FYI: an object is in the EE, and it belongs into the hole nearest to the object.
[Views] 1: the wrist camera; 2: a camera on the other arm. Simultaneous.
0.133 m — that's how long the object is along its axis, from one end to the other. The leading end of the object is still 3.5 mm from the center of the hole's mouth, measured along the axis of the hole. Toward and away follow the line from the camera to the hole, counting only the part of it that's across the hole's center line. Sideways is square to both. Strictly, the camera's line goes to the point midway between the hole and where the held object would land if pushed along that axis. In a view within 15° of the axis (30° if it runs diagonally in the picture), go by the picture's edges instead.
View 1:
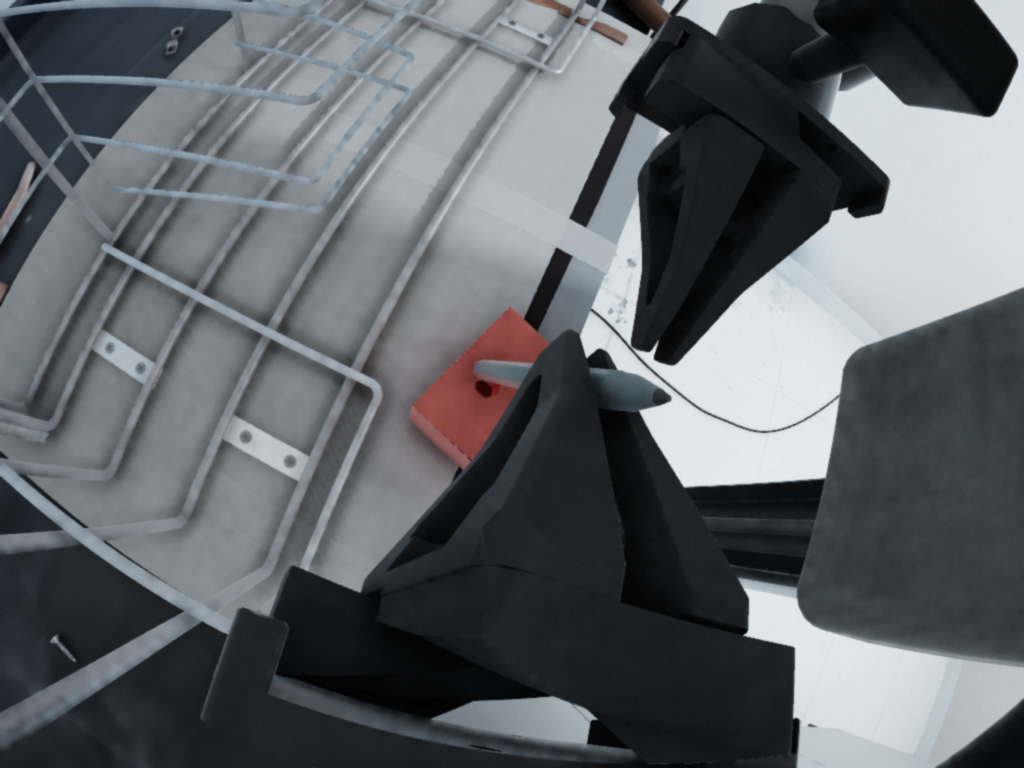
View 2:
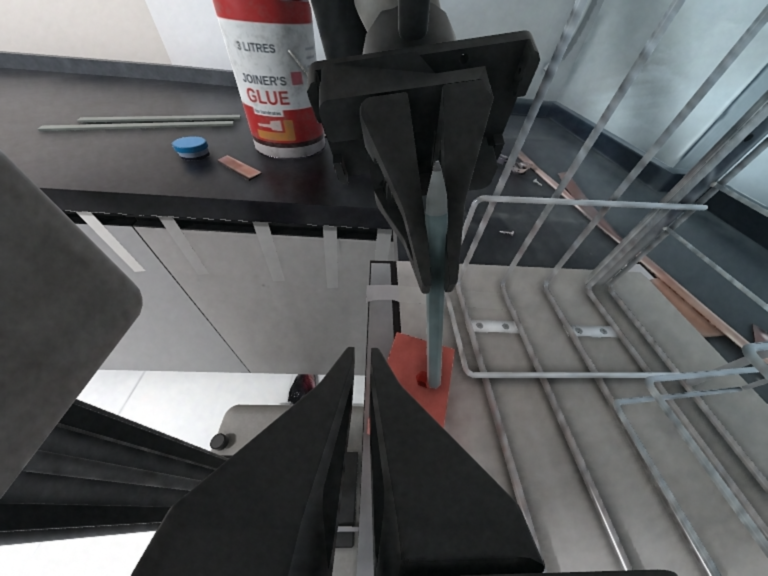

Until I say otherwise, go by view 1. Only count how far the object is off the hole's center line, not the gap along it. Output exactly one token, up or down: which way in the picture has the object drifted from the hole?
up
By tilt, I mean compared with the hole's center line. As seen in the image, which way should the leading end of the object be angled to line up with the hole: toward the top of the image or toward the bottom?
bottom
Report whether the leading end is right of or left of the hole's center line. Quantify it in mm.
3 mm left
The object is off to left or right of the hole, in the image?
Left
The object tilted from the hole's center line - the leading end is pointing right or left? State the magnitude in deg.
4° left
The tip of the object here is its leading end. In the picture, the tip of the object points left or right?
left
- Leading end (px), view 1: (482, 369)
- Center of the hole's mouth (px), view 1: (487, 384)
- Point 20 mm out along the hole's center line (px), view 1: (498, 374)
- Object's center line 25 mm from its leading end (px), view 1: (498, 372)
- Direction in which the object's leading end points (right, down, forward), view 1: [-0.31, -0.07, 0.95]
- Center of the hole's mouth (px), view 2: (424, 379)
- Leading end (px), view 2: (433, 383)
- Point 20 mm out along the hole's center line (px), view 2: (430, 366)
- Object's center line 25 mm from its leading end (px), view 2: (434, 358)
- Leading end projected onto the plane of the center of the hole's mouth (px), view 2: (432, 385)
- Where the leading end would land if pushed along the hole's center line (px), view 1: (480, 371)
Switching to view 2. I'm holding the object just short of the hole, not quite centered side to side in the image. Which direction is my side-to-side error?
Rightward.
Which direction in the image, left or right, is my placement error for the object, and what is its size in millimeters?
Right, 7 mm
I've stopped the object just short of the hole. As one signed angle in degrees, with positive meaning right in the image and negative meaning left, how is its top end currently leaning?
-15°
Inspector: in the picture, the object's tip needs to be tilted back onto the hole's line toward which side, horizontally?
Left
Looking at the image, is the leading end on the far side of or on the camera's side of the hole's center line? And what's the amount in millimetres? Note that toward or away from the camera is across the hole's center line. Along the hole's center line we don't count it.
0 mm
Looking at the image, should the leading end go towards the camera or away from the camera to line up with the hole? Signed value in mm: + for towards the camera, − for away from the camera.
0
